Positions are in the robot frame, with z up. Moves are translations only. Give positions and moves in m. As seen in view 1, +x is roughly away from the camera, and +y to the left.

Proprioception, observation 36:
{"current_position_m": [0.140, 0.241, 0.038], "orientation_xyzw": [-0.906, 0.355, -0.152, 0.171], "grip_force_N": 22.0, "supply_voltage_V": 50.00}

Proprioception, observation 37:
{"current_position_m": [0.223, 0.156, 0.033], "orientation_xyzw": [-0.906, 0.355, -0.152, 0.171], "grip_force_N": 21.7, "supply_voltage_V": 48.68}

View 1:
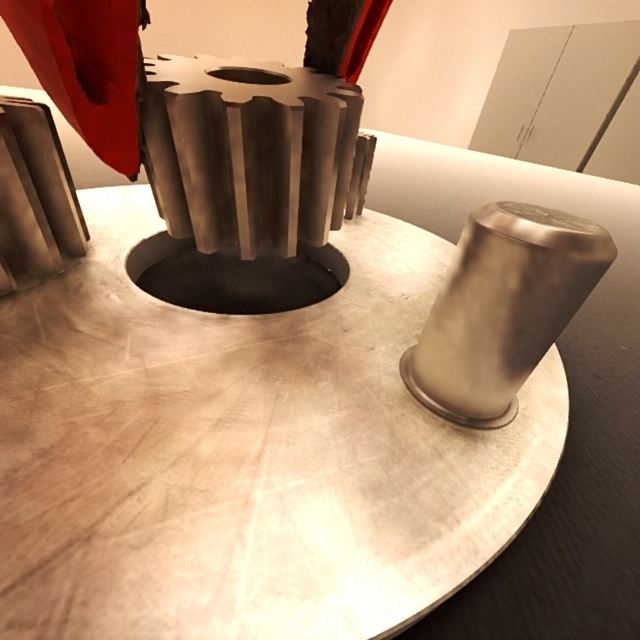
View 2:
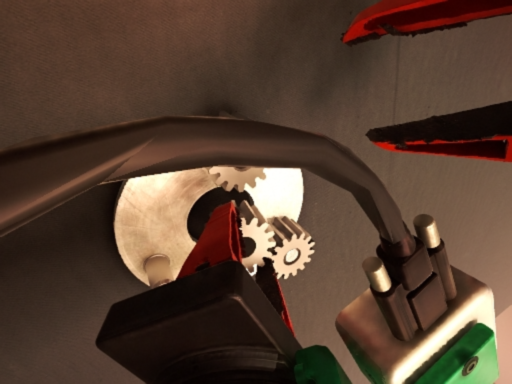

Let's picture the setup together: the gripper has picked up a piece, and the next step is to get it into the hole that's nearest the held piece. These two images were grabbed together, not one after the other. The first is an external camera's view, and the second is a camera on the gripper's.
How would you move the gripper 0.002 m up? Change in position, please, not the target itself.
[0.000, 0.000, 0.002]
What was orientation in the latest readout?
[-0.906, 0.355, -0.152, 0.171]
